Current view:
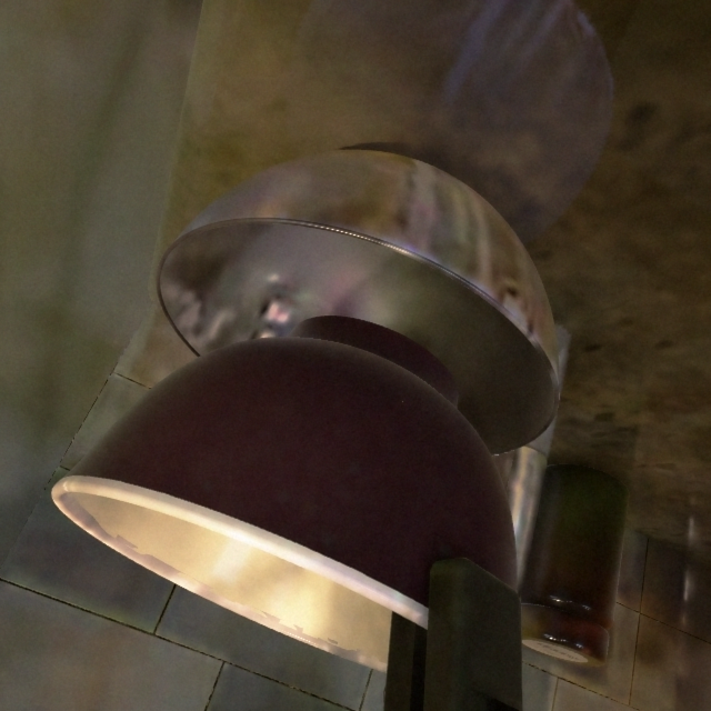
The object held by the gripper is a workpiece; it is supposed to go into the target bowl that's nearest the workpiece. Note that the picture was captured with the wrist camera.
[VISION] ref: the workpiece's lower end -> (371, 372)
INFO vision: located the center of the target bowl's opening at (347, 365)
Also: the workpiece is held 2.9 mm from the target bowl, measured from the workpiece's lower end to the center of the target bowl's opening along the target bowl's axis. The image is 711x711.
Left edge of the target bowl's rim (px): (159, 296)
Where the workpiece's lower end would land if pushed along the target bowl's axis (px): (374, 363)
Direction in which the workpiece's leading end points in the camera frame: [0.35, -0.80, 0.48]

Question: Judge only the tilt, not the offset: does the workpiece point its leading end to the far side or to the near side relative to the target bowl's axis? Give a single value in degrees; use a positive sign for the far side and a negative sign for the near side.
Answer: 1

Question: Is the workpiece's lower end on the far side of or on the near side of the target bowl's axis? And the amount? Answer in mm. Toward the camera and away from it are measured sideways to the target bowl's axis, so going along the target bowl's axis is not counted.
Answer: 7 mm to the near side
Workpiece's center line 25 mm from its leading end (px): (339, 447)
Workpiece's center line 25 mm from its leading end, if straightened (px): (343, 450)

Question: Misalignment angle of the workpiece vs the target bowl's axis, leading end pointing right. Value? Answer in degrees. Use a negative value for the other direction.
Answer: 3
